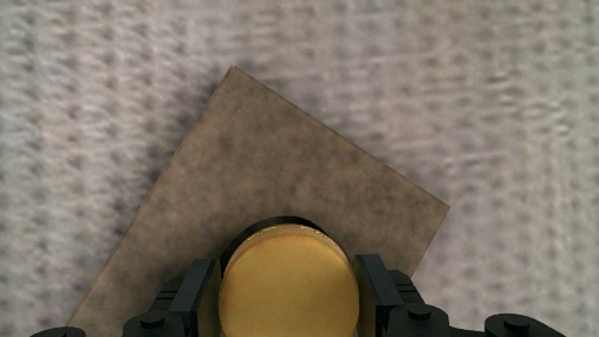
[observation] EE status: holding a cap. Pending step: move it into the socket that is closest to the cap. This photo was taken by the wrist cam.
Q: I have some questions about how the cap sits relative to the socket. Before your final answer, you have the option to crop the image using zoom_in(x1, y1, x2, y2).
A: zoom_in(230, 77, 490, 337)
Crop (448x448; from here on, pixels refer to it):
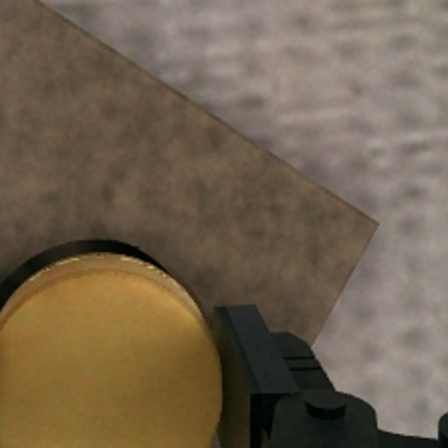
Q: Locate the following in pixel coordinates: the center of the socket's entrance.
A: [95, 364]
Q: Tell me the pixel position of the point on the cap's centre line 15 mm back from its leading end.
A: [101, 388]
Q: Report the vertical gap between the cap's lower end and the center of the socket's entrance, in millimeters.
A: 4 mm
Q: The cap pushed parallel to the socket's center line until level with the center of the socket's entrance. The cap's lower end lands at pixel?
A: [95, 360]
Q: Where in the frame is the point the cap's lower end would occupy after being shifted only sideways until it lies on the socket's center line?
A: [99, 369]
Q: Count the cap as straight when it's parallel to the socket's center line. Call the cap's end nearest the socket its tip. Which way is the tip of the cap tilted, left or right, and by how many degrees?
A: Right, 10 degrees
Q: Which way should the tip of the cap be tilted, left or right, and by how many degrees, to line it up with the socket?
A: Left, 10 degrees
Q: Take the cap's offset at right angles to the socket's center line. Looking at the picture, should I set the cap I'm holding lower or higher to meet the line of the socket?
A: lower
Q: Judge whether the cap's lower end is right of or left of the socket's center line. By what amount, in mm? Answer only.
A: 0 mm
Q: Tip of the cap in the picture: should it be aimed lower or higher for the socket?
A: lower
